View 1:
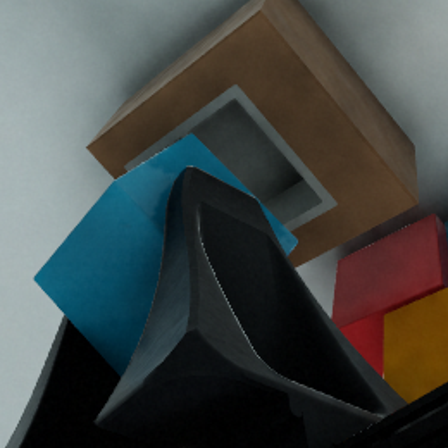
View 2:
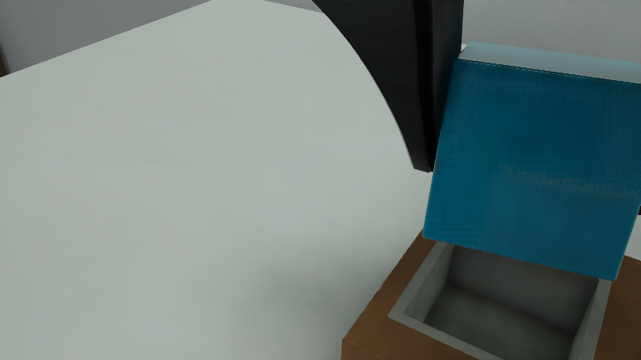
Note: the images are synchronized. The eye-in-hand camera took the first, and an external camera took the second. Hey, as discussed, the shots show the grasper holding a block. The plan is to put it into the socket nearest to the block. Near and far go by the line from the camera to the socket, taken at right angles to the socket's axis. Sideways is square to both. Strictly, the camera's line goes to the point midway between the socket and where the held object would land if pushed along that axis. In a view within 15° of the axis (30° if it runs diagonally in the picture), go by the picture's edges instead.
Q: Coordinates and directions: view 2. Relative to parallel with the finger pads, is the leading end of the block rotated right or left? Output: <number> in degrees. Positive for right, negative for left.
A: 0
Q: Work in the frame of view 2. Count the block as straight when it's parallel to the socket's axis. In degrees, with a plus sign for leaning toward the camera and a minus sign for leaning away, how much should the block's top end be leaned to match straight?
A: +14°
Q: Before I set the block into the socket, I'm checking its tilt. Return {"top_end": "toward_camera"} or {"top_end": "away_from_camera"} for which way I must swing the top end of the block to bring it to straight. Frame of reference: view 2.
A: {"top_end": "toward_camera"}
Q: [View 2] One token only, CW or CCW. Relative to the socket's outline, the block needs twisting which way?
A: CW
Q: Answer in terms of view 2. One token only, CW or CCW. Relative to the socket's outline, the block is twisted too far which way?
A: CCW
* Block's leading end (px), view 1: (200, 229)
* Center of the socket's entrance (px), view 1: (226, 184)
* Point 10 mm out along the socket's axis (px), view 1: (219, 201)
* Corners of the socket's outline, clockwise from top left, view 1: (136, 168), (234, 97), (323, 201), (219, 261)
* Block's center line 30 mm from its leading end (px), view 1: (147, 278)
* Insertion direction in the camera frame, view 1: [0.29, -0.46, 0.84]
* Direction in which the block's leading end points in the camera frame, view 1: [0.48, -0.30, 0.83]
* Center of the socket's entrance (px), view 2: (505, 295)
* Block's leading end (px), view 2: (514, 223)
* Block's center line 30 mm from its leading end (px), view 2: (544, 102)
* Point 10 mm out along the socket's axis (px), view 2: (513, 268)
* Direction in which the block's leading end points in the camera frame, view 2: [-0.09, 0.93, 0.36]
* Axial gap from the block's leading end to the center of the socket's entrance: 2.28 cm
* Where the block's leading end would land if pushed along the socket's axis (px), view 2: (495, 289)
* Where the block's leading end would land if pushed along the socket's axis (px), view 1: (218, 187)
